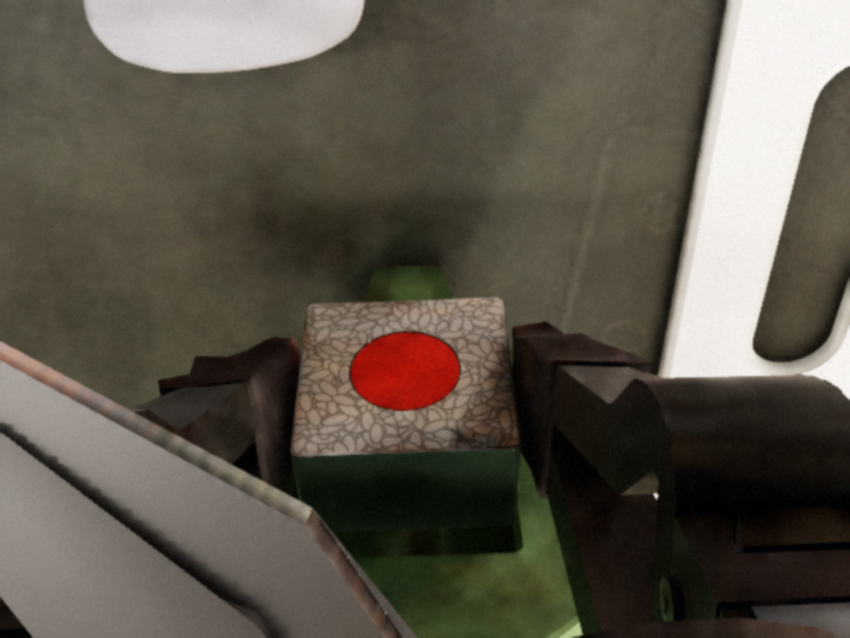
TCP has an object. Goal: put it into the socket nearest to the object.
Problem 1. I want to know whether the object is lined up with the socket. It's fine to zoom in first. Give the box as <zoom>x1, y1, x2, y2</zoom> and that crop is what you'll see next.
<zoom>190, 198, 630, 638</zoom>
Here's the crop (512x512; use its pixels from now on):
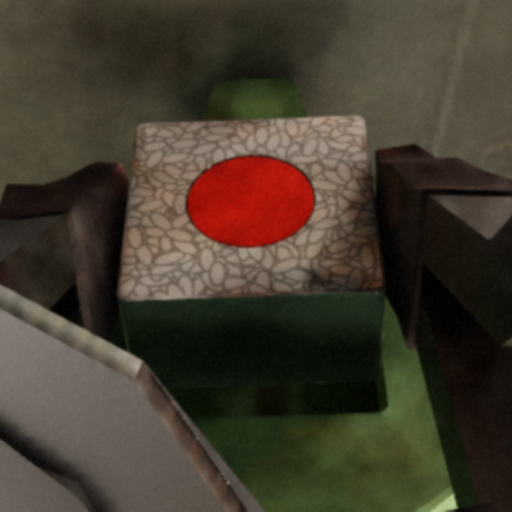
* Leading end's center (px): (256, 291)
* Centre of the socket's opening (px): (257, 319)
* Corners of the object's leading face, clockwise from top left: (149, 213), (361, 205), (381, 382), (133, 391)
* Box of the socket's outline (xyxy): [127, 234, 389, 421]
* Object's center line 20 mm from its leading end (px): (250, 201)
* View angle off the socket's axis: 43°
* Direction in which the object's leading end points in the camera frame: [0.03, 0.74, 0.67]
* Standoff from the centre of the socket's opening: 0.20 cm
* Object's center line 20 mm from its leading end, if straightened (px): (251, 194)
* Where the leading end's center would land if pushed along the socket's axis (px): (256, 299)

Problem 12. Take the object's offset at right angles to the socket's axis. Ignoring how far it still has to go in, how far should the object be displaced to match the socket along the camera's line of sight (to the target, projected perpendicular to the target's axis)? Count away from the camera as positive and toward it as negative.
-4.3 mm

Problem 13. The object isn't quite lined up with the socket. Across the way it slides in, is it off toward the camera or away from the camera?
away

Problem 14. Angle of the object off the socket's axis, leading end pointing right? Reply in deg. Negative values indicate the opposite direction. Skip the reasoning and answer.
0

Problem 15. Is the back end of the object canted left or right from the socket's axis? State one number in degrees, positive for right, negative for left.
0

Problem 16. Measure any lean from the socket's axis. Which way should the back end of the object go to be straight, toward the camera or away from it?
Away from the camera, by 4°.

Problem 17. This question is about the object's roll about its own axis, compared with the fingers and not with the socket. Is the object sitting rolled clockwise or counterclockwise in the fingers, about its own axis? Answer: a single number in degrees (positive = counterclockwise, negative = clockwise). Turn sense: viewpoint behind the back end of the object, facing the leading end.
-1
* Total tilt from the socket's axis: 4°
